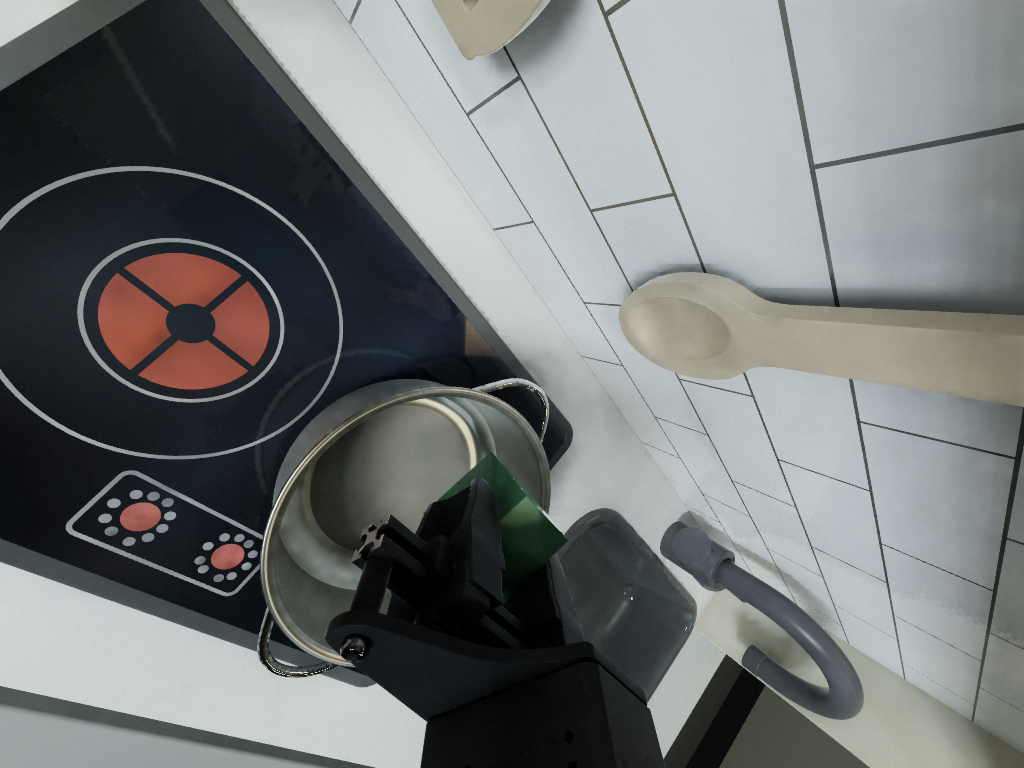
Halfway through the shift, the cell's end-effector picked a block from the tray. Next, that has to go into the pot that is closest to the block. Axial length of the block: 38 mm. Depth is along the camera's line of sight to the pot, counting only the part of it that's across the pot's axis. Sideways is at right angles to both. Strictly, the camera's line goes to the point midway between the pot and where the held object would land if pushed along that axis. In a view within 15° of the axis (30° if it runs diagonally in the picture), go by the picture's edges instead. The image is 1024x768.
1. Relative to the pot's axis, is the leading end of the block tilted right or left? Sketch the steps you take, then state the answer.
Leading end at [477, 501]
30 mm back along its center line: [500, 543]
If it were straight, that would be at [516, 538]
The difference has a component of 14.8 px left
At about 2.95 px/mm, that's 14.8 / 2.95 = 5.0 mm
Its back end leans asin(5.0 / 30) = 10° that way, so its leading end points right
Final answer: right
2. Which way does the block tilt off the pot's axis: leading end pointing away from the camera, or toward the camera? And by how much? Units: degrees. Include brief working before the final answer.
If it were straight, the block would be seen about 39° from end-on
It's seen about 33° from end-on
Its back end leans 39 - 33 = 6° toward the camera, so its leading end points away from the camera
Final answer: away, 6°
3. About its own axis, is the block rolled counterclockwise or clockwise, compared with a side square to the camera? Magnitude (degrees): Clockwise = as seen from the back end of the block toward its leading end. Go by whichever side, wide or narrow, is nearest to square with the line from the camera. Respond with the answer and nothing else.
counterclockwise, 14°
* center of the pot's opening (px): [433, 531]
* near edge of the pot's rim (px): [341, 434]
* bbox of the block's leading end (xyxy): [423, 450, 527, 549]
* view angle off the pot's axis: 38°
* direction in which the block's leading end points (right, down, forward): [-0.35, -0.23, 0.91]
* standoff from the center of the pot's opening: 6.2 mm
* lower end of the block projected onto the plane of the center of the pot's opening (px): [470, 494]
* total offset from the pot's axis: 20.9 mm
